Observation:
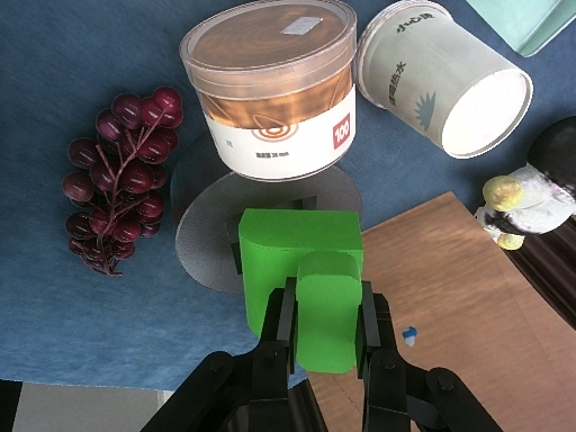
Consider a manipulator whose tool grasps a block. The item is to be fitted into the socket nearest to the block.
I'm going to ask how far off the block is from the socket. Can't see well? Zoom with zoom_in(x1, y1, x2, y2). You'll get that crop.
zoom_in(130, 100, 400, 370)
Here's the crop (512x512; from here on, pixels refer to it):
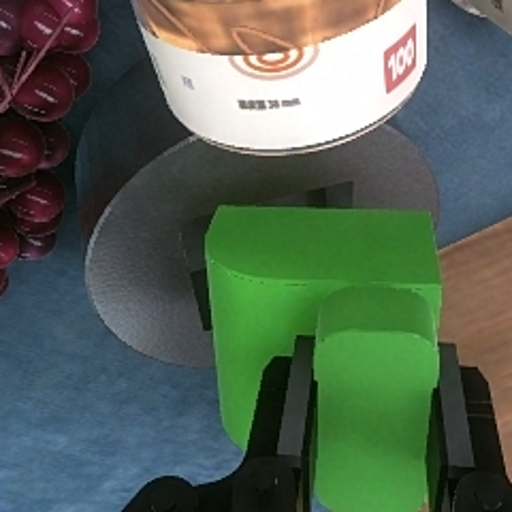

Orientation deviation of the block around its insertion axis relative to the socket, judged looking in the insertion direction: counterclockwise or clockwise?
clockwise

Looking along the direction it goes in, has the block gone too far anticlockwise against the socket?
No

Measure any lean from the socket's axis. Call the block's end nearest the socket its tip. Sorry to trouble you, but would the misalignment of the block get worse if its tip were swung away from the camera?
Yes

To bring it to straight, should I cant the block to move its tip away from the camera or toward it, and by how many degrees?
Tip toward the camera, 23°

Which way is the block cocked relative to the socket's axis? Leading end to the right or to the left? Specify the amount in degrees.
right, 17°

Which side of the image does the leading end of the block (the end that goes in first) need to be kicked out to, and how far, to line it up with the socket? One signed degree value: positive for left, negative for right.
17°

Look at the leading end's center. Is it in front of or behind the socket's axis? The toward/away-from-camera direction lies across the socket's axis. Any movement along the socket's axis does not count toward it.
in front

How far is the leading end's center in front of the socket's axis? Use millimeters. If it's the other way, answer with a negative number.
23.0
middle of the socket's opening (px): (273, 261)
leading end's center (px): (323, 296)
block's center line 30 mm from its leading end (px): (315, 358)
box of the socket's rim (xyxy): [176, 180, 353, 331]
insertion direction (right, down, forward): [-0.28, -0.67, 0.68]
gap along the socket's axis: 40.4 mm
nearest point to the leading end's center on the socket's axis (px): (304, 347)
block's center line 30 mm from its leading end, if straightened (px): (356, 377)
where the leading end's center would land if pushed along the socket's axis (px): (287, 209)
